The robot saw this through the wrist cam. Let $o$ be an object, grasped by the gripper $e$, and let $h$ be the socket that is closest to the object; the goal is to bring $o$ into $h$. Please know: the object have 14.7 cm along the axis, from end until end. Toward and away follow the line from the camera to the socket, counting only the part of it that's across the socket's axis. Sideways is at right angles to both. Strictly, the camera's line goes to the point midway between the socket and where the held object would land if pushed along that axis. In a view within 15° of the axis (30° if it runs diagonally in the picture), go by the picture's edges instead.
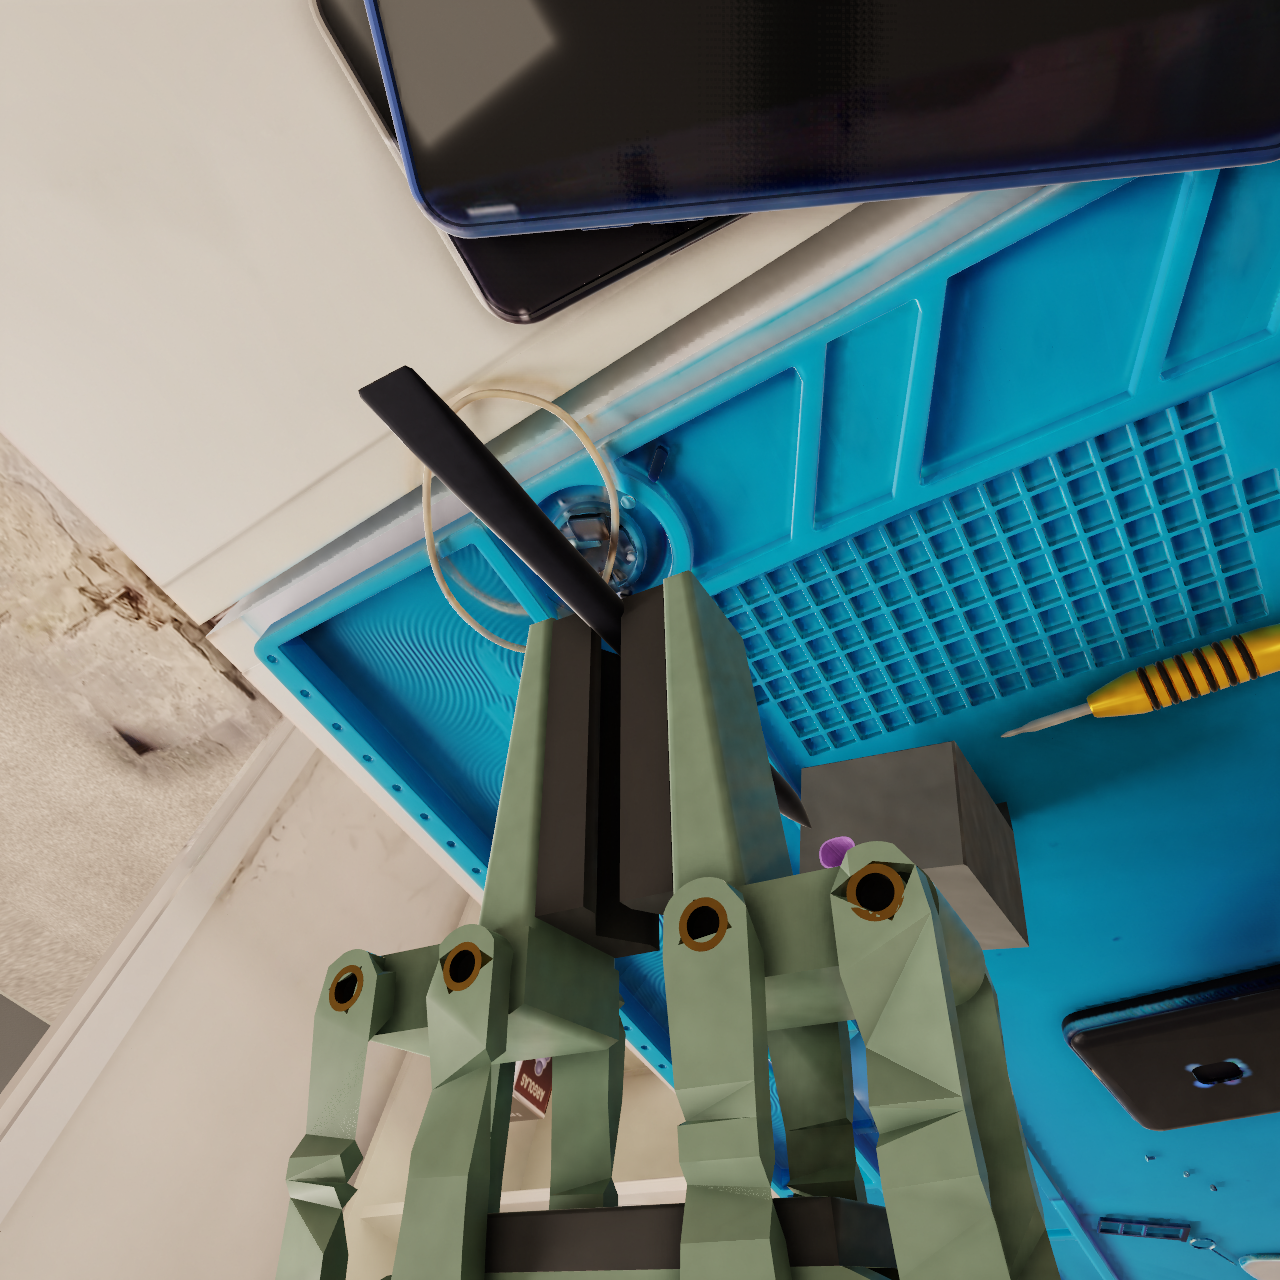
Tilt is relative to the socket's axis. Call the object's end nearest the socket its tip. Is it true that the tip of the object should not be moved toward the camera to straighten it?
No
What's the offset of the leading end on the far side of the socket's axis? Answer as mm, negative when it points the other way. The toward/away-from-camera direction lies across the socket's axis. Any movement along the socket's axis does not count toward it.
-2.8
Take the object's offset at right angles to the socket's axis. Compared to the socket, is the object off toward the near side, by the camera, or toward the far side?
Toward the near side, 2.8 mm.
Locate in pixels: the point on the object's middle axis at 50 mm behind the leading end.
[723, 736]
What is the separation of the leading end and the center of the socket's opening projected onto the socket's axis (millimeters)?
19.4 mm
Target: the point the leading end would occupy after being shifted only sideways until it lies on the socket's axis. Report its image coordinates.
[804, 819]
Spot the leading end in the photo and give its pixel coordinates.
[810, 827]
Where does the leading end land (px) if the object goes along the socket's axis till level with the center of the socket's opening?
[843, 860]
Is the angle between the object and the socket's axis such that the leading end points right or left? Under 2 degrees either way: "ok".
ok
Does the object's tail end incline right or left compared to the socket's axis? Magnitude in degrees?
0 degrees
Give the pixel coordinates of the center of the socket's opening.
[837, 852]
